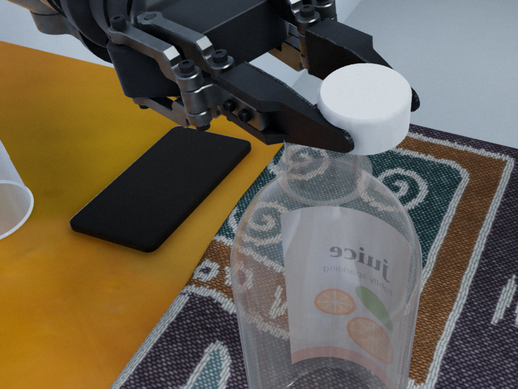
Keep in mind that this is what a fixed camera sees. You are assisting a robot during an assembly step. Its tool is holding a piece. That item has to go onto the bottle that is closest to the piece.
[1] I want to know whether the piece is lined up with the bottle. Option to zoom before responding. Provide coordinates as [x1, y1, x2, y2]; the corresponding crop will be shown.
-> [248, 0, 518, 270]
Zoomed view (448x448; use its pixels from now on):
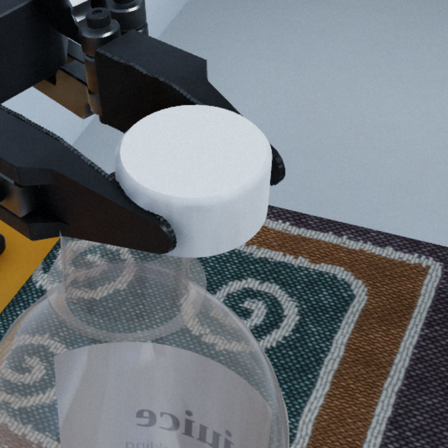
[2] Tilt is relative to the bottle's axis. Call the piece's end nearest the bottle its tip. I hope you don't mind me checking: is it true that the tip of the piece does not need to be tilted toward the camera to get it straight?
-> No
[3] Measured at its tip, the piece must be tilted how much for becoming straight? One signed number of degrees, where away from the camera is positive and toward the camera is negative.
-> -4.7°
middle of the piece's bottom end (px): [191, 205]
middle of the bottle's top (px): [124, 278]
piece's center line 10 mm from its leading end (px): [192, 169]
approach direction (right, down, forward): [0.08, 0.73, 0.68]
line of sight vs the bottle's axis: 49.0 degrees
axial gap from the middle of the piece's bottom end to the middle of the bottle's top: 20.2 mm
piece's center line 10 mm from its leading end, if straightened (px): [192, 167]
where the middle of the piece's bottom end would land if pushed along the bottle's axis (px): [189, 275]
